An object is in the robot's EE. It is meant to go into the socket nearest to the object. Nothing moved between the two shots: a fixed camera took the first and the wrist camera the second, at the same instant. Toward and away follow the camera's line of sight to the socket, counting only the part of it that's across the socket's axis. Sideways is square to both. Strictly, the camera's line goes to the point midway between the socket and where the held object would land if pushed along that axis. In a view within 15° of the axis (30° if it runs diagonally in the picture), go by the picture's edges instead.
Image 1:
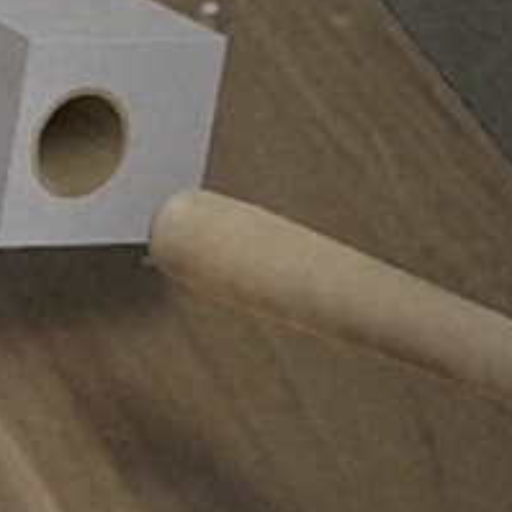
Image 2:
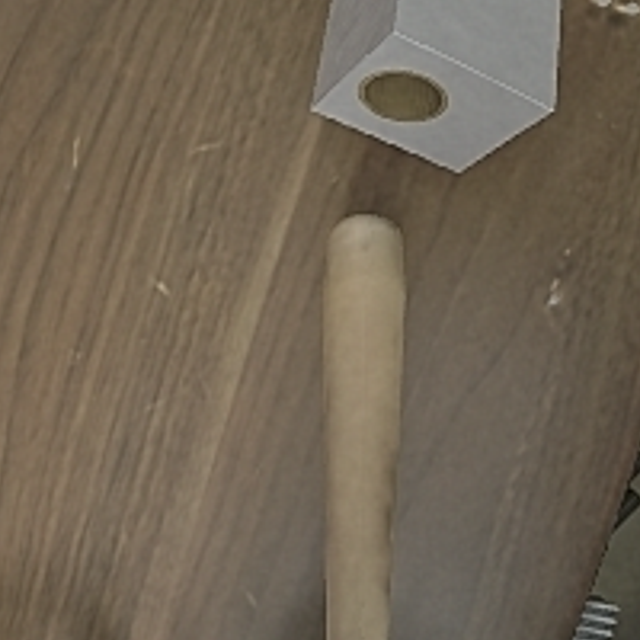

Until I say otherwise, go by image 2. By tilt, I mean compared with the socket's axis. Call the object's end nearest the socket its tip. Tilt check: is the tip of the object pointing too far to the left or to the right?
left

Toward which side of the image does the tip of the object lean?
Left

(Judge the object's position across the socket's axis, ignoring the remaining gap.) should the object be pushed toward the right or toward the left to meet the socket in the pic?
toward the right

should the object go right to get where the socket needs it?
yes

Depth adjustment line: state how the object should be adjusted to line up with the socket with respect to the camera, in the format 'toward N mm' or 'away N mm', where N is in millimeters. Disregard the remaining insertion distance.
toward 3.1 mm

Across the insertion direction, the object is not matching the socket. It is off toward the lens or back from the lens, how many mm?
Back from the lens, 3.1 mm.

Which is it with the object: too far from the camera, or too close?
Too far from the camera, 3.1 mm.
